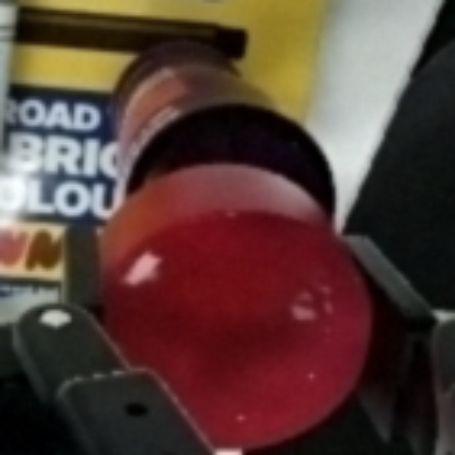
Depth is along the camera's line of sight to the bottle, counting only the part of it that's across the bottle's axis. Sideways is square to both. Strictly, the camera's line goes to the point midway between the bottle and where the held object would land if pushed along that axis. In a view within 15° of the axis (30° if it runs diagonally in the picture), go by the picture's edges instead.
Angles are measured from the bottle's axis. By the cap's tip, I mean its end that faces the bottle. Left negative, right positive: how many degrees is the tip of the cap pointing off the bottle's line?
3°
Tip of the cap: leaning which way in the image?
Right
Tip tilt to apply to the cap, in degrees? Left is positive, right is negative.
+3°
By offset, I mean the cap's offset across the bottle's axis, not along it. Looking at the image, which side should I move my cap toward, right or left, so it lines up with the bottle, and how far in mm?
Right, 9.2 mm
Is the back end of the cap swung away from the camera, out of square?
Yes
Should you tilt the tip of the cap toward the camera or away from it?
away
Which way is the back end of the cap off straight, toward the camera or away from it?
Away from the camera, by 4°.
